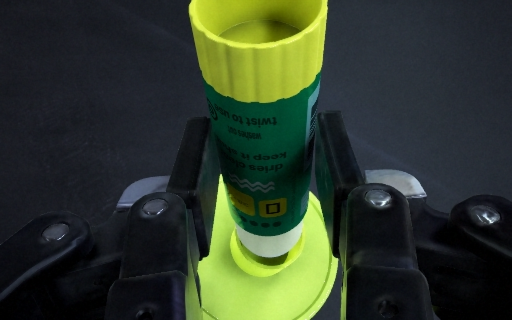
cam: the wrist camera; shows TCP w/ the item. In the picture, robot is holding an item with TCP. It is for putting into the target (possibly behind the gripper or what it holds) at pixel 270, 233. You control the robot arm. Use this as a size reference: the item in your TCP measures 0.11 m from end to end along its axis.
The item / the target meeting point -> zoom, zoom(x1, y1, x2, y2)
zoom(200, 50, 440, 290)
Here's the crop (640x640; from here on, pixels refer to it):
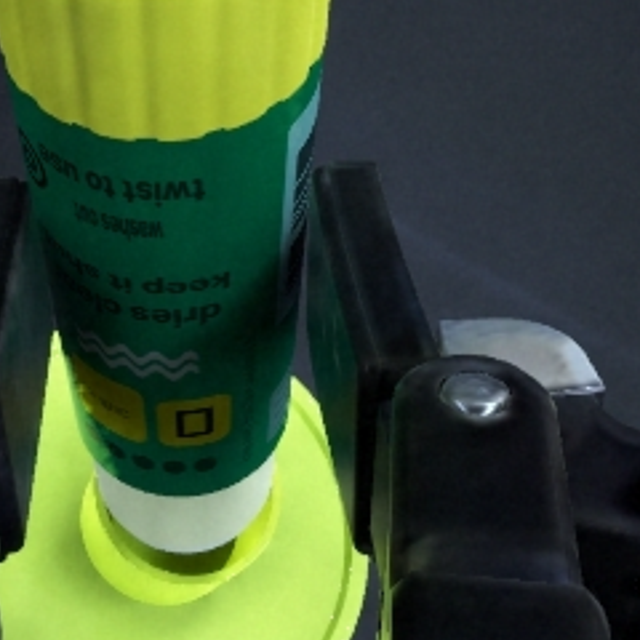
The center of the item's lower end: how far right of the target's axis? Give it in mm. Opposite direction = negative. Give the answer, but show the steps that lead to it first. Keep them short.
Lower end at (185,480), target at (188,488)
Gap along the axis ≈ 6.3 mm
Pushed straight in, it lands at (179,488)
Its miss has a component of 9.5 px left
Scale that way ≈ 6.14 px/mm
Offset = 9.5 / 6.14 = 1.5 mm
Final answer: -1.5
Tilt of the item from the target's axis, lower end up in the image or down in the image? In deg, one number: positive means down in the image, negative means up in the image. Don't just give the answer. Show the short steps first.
Lower end at (185,480)
50 mm back along its center line: (176,295)
If it were straight, that would be at (253,388)
The difference has a component of 96.4 px up in the image
At about 7.93 px/mm, that's 96.4 / 7.93 = 12.2 mm
Its top leans asin(12.2 / 50) = 14° that way, so its lower end points down in the image
Final answer: 14
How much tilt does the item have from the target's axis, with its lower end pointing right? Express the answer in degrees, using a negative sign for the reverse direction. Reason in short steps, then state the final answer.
Lower end at (185,480)
50 mm back along its center line: (176,295)
If it were straight, that would be at (253,388)
The difference has a component of 71.8 px left
At about 8.26 px/mm, that's 71.8 / 8.26 = 8.7 mm
Its top leans asin(8.7 / 50) = 10° that way, so its lower end points right
Final answer: 10
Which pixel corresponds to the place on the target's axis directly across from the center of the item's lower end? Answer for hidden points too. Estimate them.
(195,480)
